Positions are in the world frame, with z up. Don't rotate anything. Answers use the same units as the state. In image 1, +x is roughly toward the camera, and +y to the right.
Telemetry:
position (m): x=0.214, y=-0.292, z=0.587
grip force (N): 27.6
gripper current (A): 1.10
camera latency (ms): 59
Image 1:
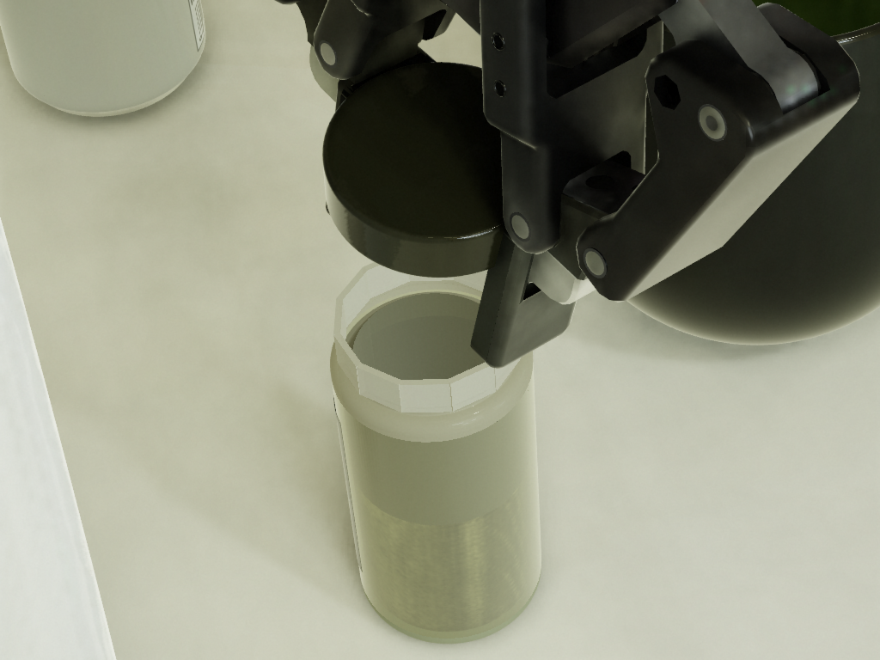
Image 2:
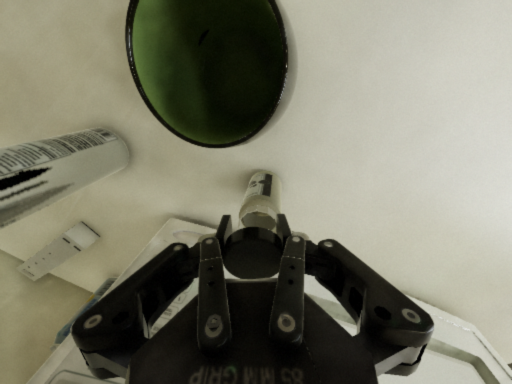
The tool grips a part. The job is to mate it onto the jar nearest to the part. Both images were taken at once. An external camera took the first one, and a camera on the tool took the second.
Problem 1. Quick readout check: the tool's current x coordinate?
0.214 m
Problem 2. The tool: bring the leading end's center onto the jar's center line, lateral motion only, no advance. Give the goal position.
x=0.217, y=-0.297, z=0.587
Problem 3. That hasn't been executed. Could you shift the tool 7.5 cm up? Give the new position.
x=0.214, y=-0.292, z=0.662
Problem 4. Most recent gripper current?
1.10 A
